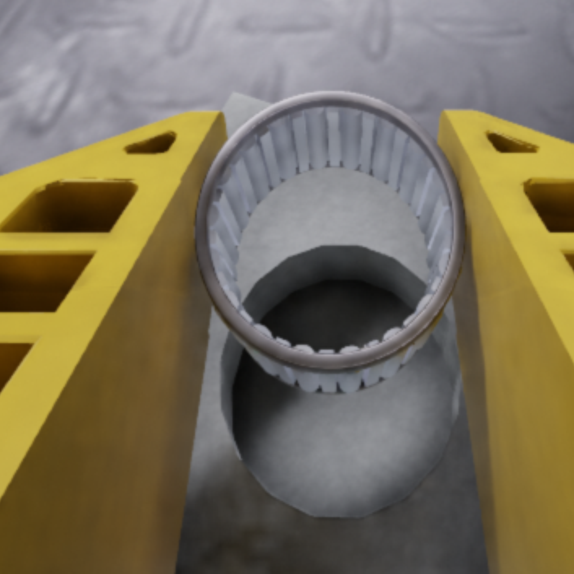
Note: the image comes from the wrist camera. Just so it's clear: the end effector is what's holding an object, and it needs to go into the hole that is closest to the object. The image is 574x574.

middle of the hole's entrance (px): (339, 362)
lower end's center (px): (332, 264)
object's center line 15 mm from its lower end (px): (330, 231)
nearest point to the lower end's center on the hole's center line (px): (336, 319)
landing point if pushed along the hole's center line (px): (336, 310)
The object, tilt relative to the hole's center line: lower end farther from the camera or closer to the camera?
farther
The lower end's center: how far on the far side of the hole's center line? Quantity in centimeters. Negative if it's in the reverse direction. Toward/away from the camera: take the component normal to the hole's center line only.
0.8
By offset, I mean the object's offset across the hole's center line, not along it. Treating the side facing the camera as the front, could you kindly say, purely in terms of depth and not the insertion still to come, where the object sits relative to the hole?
Behind it
